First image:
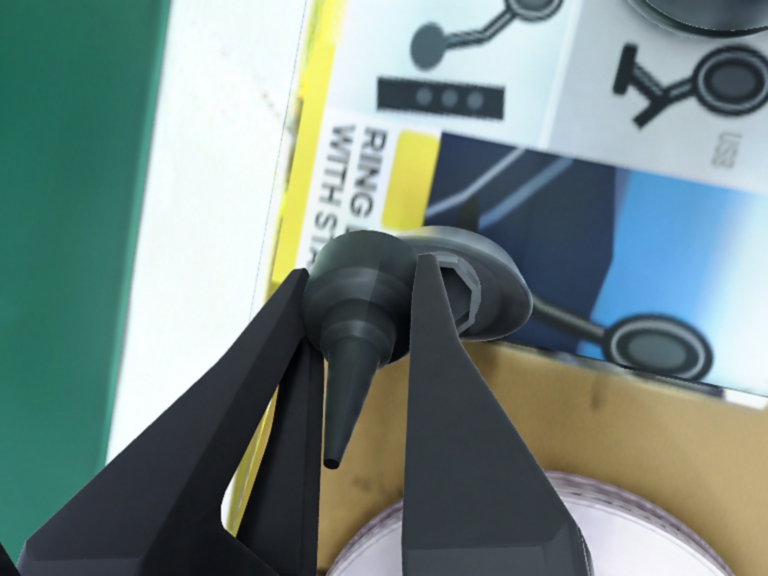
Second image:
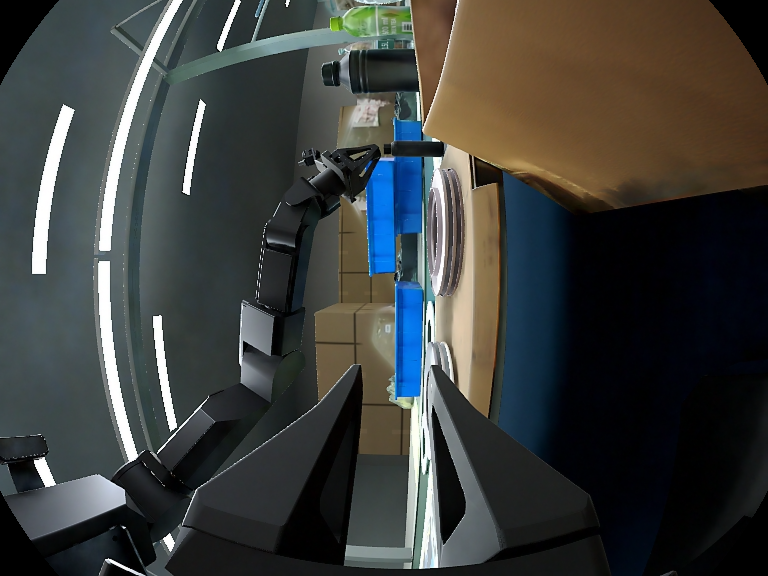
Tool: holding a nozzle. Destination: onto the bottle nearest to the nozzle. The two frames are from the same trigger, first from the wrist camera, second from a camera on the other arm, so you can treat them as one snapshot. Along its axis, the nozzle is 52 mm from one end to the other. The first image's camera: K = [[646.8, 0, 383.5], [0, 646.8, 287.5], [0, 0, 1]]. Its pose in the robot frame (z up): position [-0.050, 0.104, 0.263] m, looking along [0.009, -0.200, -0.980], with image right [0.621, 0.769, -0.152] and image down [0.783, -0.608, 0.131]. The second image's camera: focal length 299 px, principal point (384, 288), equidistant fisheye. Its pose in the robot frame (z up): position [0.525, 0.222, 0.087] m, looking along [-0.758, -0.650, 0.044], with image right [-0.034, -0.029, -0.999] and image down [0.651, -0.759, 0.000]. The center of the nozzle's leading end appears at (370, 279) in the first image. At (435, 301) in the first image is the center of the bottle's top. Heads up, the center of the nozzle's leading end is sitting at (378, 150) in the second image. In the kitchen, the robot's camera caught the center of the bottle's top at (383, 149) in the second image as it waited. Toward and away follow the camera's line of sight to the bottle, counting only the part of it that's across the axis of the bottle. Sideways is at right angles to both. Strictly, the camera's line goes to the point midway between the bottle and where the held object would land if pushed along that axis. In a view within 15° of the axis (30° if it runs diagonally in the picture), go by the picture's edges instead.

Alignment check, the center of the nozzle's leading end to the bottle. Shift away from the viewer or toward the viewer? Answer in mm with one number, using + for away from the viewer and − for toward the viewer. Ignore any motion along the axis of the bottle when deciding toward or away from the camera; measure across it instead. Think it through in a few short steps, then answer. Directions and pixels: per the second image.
Leading end at (378, 150), bottle at (383, 149)
Gap along the axis ≈ 11.3 mm
Pushed straight on, it lands at (384, 150)
Its miss has a component of 0.3 px away from the viewer
Scale that way ≈ 0.02 px/mm
Offset = 0.3 / 0.02 = 15.0 mm
=> -15.0
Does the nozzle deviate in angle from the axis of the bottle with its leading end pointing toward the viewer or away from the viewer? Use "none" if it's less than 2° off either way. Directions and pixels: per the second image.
Away
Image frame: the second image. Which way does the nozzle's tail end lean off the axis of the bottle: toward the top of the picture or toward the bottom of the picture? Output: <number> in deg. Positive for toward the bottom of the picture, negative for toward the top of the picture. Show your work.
Leading end at (378, 150)
30 mm back along its center line: (364, 156)
If it were straight, that would be at (362, 151)
The difference has a component of 5.2 px toward the bottom of the picture
At about 0.5 px/mm, that's 5.2 / 0.5 = 10.4 mm
Its tail end leans asin(10.4 / 30) = 20° that way, so its leading end points toward the top of the picture
=> 20
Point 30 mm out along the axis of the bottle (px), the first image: (423, 324)
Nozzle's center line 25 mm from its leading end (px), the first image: (354, 352)
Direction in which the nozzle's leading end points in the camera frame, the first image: [0.10, -0.57, 0.82]
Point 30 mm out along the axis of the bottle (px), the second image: (367, 149)
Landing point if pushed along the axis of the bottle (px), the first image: (378, 274)
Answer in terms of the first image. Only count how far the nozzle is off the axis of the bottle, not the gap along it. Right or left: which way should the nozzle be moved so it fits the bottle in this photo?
right
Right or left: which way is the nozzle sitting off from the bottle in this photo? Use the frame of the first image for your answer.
left
